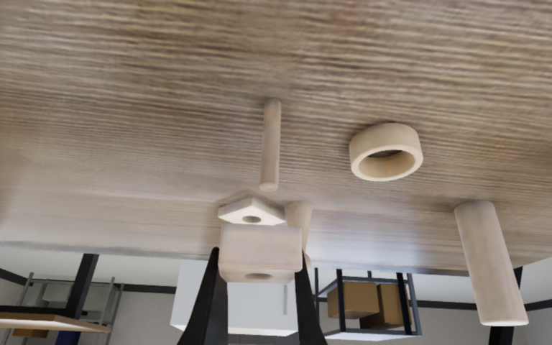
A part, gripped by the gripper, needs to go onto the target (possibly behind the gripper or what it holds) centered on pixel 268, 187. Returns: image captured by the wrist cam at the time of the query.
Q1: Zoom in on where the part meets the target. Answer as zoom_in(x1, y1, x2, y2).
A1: zoom_in(180, 150, 330, 300)
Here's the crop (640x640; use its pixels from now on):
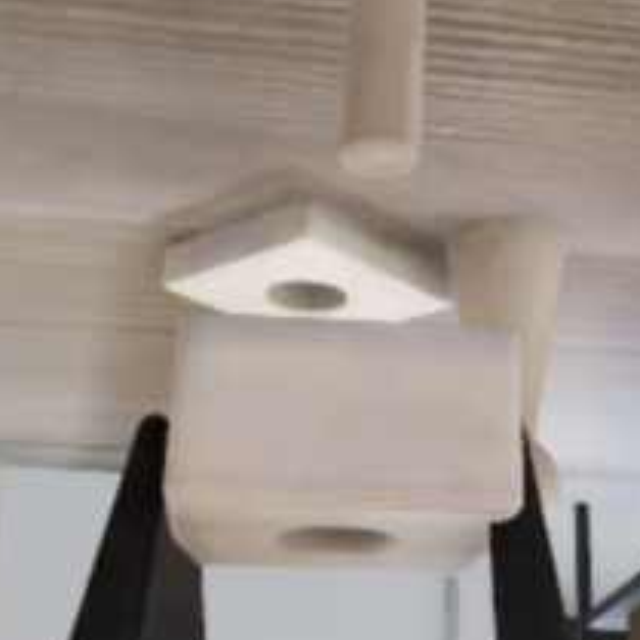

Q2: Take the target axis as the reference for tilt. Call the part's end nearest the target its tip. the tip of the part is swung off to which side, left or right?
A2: left

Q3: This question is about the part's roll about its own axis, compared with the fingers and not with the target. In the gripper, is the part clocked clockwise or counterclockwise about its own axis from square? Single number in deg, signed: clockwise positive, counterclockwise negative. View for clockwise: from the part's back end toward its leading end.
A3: 11

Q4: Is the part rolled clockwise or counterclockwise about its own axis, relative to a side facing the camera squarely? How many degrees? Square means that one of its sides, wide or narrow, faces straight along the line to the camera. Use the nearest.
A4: 4° clockwise

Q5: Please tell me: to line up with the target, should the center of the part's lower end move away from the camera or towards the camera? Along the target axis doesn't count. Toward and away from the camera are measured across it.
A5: Away
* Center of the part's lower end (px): [339, 369]
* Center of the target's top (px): [379, 160]
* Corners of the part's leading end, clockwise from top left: [178, 309], [524, 325], [470, 418], [183, 407]
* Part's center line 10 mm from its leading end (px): [336, 475]
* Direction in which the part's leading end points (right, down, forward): [0.00, -0.87, 0.49]
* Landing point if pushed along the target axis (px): [353, 146]
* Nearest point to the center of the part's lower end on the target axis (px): [367, 380]
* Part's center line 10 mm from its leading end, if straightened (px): [333, 475]
